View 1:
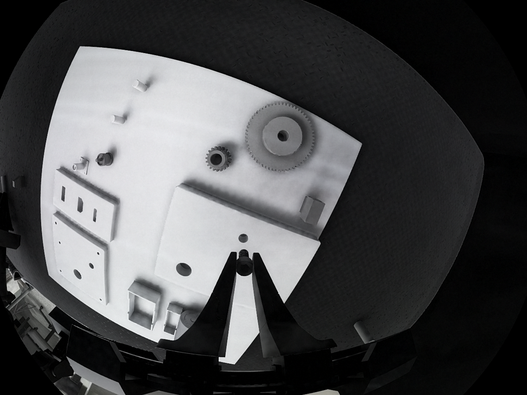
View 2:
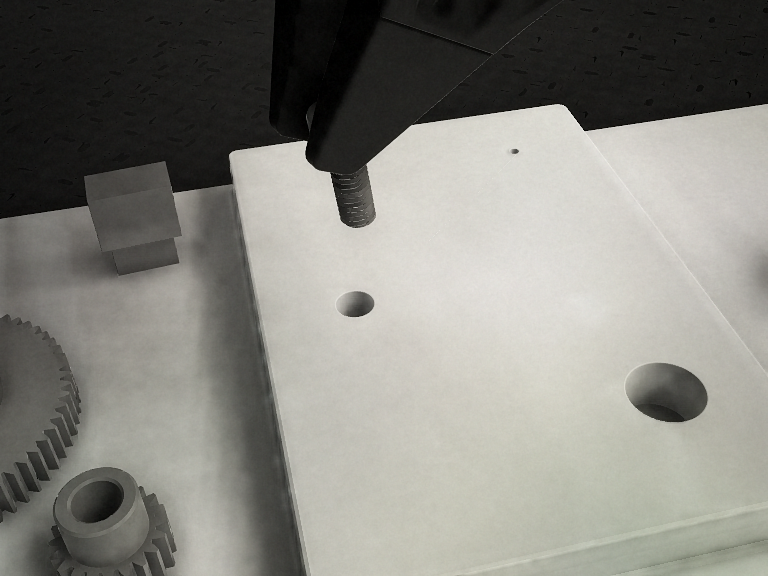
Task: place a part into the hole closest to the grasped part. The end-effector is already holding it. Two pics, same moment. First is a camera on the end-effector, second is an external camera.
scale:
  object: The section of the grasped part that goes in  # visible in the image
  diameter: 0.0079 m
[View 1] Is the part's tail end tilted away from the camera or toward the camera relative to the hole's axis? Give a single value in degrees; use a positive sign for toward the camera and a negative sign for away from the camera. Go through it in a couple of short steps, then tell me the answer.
If it were straight, the part would be seen about 29° from end-on
It's seen about 22° from end-on
Its tail end leans 29 - 22 = 7° toward the camera, so its leading end points away from the camera
=> 7
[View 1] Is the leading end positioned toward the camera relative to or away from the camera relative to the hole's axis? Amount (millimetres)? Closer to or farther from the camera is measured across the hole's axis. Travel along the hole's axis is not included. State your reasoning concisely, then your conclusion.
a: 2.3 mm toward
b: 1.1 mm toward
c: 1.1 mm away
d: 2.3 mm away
View 1: leading end at (243, 253), hole at (243, 238)
View 2: leading end at (358, 216), hole at (354, 303)
Let g be the gap along the axis, d the offset away from view 1's camera, and s the offset to the right in view 1
s ≈ 0.0 mm
In view 1 it looks 12.5 mm out along the axis: 0.42 g + 0.91 d = 12.5
In view 2 it looks 19.1 mm out along the axis: 0.74 g + 0.35 d + 0.57 s = 19.1
Solving: g = 24.7 mm, d = 2.3 mm
=> d
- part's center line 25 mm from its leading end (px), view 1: (244, 266)
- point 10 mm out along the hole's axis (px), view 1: (243, 243)
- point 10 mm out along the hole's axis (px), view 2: (352, 271)
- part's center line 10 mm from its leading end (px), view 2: (351, 181)
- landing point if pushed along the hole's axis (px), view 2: (362, 299)
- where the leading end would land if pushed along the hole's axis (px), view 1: (243, 240)
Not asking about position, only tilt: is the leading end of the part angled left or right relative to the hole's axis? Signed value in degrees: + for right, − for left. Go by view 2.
7
